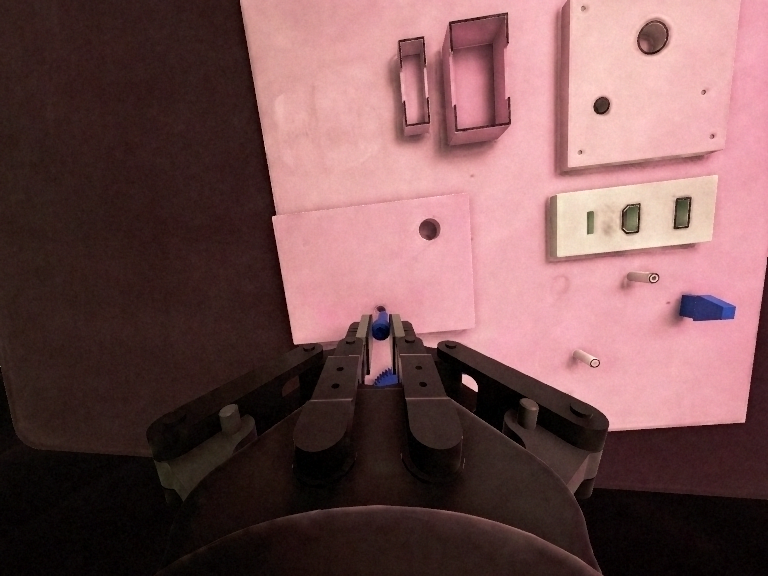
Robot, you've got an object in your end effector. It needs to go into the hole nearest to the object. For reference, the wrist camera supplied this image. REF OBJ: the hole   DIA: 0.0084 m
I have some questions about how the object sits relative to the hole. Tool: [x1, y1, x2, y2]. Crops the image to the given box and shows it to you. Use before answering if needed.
[320, 270, 420, 370]
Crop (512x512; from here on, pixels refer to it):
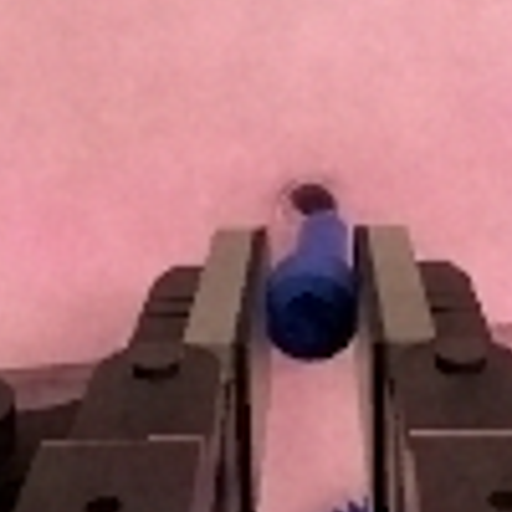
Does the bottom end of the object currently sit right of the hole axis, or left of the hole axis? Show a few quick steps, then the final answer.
Leading end at x=323, y=235, hole at x=309, y=210
Gap along the axis ≈ 12.2 mm
Pushed straight in, it lands at x=326, y=214
Its miss has a component of 17.1 px right
Scale that way ≈ 6.4 px/mm
Offset = 17.1 / 6.4 = 2.7 mm
Final answer: right
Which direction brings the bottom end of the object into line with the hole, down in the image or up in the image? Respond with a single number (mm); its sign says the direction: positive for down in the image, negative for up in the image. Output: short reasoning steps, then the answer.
Leading end at x=323, y=235, hole at x=309, y=210
Gap along the axis ≈ 12.2 mm
Pushed straight in, it lands at x=326, y=214
Its miss has a component of 3.1 px down in the image
Scale that way ≈ 6.23 px/mm
Offset = 3.1 / 6.23 = 0.5 mm
Final answer: -0.5
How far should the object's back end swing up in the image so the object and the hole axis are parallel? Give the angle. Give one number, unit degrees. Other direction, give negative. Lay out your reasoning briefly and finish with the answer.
Leading end at x=323, y=235
20 mm back along its center line: x=313, y=295
If it were straight, that would be at x=317, y=277
The difference has a component of 18.4 px down in the image
At about 7.44 px/mm, that's 18.4 / 7.44 = 2.5 mm
Its back end leans asin(2.5 / 20) = 7° that way, so its leading end points up in the image
Final answer: 7
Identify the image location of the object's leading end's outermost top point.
x=323, y=210
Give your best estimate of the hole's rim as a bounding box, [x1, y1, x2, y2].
[283, 184, 336, 237]
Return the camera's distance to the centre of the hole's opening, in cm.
18.6 cm
